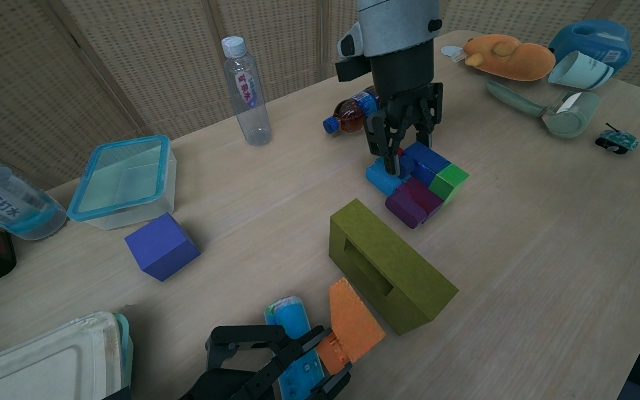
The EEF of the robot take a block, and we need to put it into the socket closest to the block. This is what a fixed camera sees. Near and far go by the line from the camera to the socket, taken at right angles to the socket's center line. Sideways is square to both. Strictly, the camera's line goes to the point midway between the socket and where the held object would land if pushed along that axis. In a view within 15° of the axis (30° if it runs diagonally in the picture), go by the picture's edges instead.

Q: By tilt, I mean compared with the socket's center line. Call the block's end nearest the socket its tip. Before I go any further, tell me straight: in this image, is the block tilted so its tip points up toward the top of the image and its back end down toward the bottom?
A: No
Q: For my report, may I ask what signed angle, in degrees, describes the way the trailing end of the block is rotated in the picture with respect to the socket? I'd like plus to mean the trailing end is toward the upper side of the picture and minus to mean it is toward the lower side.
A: +3°
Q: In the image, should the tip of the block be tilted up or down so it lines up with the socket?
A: up
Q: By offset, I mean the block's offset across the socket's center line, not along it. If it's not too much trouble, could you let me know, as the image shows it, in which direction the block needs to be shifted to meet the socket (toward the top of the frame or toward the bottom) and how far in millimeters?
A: Toward the top of the frame, 24.3 mm
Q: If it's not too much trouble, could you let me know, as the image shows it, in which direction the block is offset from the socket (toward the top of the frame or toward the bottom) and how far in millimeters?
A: Toward the bottom of the frame, 24.3 mm
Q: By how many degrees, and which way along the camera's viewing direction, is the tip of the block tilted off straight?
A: 7° toward the camera
